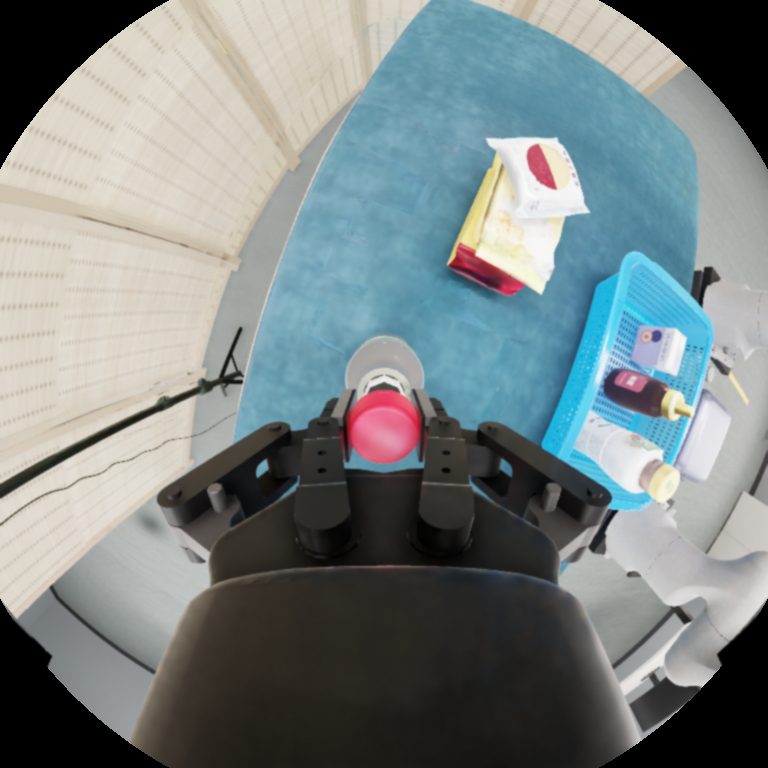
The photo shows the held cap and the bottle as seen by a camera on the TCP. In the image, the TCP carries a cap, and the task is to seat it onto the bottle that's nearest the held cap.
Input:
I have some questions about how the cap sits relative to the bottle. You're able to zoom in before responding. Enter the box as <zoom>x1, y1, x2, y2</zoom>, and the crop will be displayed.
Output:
<zoom>320, 330, 450, 460</zoom>
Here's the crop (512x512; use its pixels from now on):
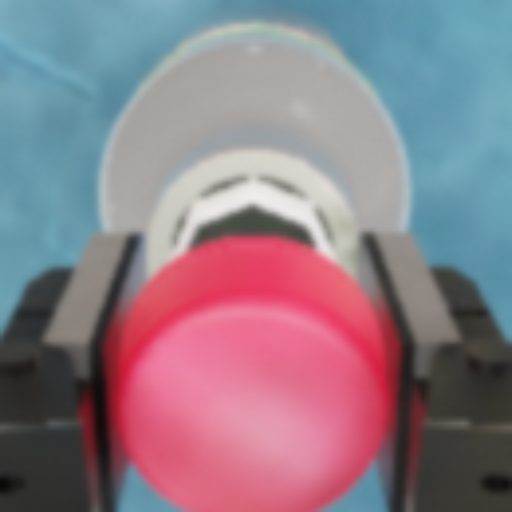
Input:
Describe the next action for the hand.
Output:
Tilt the cap's back end 8° closer to the camera, pivoting on its leading end. Then guide it straight on.
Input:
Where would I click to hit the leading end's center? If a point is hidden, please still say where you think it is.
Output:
(251, 356)
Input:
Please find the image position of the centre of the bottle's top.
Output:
(252, 279)
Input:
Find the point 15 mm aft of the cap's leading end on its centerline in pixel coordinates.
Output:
(252, 418)
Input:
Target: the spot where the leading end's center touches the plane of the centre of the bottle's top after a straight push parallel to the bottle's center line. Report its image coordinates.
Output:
(253, 284)
